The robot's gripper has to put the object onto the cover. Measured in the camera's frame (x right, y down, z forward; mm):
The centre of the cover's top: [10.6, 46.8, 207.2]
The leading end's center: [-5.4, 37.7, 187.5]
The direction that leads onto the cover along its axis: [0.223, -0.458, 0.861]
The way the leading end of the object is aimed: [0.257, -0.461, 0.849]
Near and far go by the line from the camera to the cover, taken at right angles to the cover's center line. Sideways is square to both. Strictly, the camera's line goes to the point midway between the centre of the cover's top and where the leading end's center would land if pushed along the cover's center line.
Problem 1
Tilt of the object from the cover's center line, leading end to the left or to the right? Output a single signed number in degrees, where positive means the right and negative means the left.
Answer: 2
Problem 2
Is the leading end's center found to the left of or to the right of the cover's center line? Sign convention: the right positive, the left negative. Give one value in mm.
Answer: -16.4
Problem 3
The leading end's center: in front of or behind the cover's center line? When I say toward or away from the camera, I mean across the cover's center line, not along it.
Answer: In front
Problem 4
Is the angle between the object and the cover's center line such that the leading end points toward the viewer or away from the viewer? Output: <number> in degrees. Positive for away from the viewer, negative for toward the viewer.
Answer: -1
